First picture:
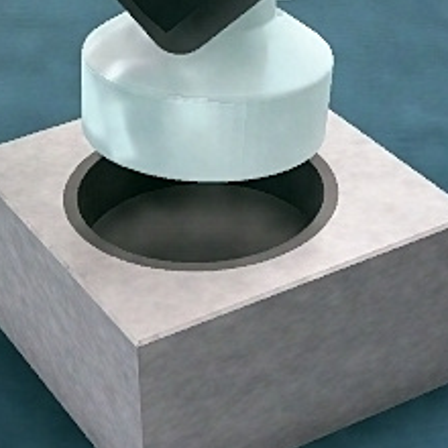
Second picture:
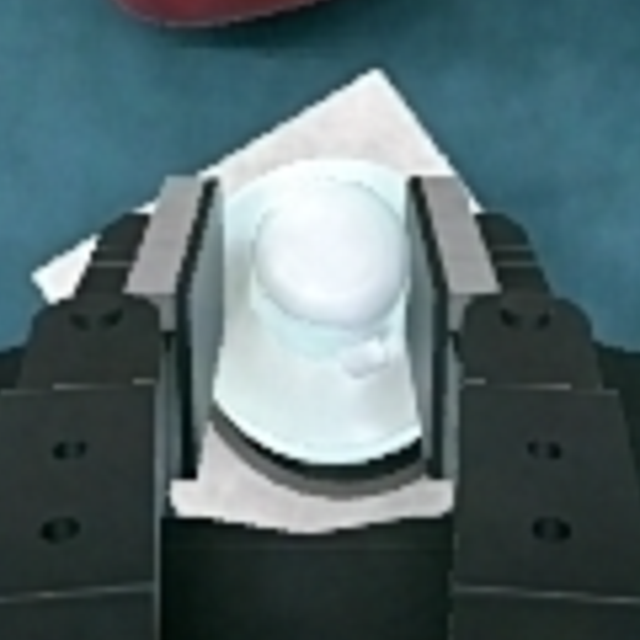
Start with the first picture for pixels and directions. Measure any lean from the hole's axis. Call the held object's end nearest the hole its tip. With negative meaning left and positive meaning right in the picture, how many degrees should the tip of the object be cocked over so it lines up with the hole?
4°
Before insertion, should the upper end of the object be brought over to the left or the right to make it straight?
left
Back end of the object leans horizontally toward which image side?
Right
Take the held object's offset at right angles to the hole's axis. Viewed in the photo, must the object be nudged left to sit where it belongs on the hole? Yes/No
Yes
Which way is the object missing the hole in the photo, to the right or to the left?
It's missing it to the right.
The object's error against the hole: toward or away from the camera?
Away
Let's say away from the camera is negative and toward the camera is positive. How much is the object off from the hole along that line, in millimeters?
-2.2 mm
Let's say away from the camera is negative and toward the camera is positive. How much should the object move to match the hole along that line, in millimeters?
+2.2 mm
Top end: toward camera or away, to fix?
toward
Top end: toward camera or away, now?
away
